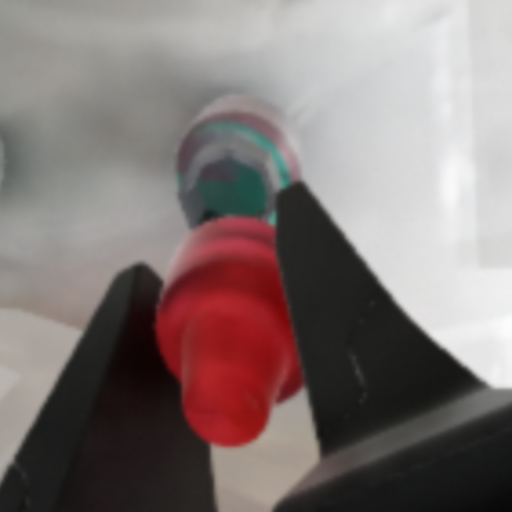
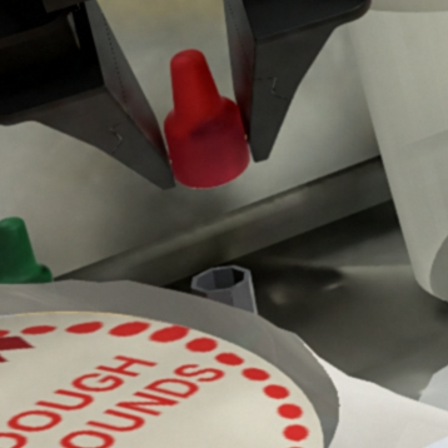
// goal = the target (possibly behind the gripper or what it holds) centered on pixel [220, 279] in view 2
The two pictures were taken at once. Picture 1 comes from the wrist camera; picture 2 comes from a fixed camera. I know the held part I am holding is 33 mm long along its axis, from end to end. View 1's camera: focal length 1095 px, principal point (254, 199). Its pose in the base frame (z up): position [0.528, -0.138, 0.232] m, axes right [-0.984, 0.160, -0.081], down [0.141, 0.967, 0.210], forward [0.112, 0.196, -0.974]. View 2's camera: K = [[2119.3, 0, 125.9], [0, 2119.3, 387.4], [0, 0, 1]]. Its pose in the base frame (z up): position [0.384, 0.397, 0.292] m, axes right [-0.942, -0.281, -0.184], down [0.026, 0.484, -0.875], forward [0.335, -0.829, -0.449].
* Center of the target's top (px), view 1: (227, 198)
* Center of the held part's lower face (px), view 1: (246, 285)
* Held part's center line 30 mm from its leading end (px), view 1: (218, 402)
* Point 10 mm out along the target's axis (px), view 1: (220, 211)
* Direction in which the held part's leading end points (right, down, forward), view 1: [0.10, -0.36, 0.93]
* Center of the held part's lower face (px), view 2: (213, 168)
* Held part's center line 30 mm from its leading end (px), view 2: (184, 68)
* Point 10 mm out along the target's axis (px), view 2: (214, 245)
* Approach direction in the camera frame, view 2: [0.18, 0.87, 0.45]
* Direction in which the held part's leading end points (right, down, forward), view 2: [0.26, 0.79, 0.56]
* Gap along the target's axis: 34.7 mm
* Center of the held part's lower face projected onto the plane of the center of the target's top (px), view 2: (234, 287)
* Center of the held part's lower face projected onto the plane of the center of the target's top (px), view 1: (264, 226)
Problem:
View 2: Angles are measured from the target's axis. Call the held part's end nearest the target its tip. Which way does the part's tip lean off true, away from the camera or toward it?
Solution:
Away
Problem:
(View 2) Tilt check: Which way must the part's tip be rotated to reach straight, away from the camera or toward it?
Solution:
The tip must be rotated 8° toward the camera.
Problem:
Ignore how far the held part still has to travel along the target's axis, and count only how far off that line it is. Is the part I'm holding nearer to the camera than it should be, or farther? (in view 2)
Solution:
It's nearer than it should be.
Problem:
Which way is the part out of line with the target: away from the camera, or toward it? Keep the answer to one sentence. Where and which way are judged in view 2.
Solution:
It is out of line toward the camera.
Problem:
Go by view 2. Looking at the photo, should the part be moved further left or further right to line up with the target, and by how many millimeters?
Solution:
Further left, 3.3 mm
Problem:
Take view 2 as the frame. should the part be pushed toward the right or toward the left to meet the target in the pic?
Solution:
toward the left
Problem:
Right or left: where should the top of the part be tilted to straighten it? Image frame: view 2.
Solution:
right
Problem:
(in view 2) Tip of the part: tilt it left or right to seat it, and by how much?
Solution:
Left by 5°
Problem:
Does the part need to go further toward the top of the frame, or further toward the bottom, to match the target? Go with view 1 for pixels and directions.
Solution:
Further toward the top
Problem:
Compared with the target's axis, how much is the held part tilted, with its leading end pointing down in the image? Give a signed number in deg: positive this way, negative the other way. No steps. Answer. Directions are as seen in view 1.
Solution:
-9
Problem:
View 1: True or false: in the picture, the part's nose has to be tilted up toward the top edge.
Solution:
False
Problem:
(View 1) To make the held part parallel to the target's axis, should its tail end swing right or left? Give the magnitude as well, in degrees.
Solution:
Right, 1 deg
